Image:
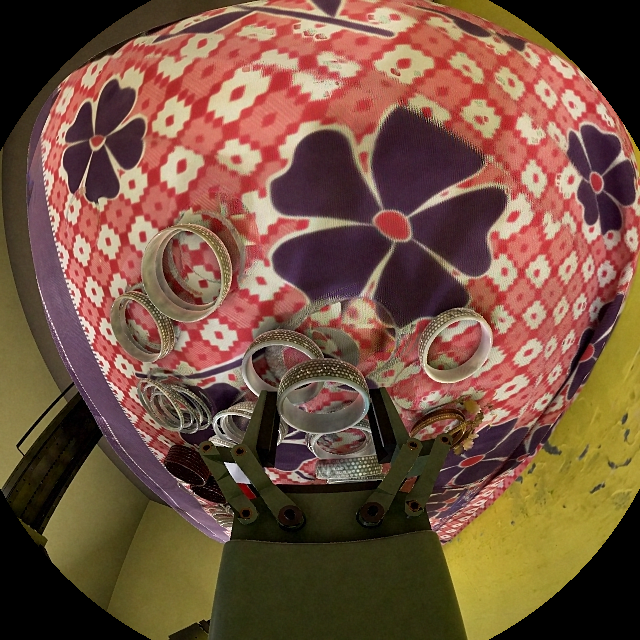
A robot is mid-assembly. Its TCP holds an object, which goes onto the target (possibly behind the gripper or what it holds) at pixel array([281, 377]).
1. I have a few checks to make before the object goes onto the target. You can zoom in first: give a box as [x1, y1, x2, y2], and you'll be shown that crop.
[210, 270, 460, 520]
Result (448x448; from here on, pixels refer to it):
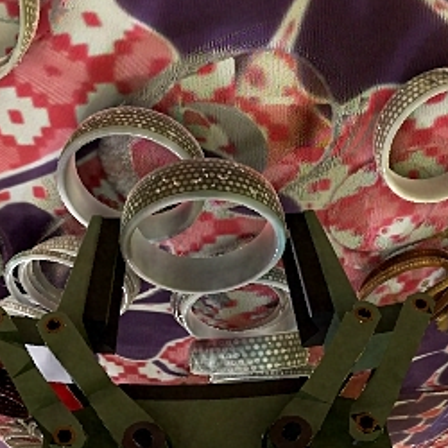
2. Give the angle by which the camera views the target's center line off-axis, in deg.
41°
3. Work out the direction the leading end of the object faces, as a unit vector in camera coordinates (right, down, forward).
[-0.02, -0.52, 0.85]
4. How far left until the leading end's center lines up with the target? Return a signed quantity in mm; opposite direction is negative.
31.7
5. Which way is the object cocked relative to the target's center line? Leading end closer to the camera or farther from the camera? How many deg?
closer, 5°
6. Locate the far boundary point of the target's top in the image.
(124, 244)
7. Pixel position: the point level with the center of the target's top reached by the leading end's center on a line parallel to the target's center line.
(202, 206)
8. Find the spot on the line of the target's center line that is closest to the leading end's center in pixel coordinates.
(126, 200)
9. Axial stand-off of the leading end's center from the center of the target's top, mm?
5.6 mm
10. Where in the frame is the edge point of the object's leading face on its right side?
(277, 220)
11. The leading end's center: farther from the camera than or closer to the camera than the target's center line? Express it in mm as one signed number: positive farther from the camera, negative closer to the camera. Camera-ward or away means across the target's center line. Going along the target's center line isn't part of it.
1.4
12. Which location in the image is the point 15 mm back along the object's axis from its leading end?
(203, 243)
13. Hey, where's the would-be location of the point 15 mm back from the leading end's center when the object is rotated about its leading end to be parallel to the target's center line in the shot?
(200, 240)
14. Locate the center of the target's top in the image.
(128, 192)
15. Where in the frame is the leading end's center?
(202, 215)
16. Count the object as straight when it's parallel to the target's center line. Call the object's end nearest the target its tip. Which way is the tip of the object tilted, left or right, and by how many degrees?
Left, 5 degrees
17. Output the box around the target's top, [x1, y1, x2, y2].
[55, 127, 204, 245]
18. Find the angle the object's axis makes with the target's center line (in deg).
7°
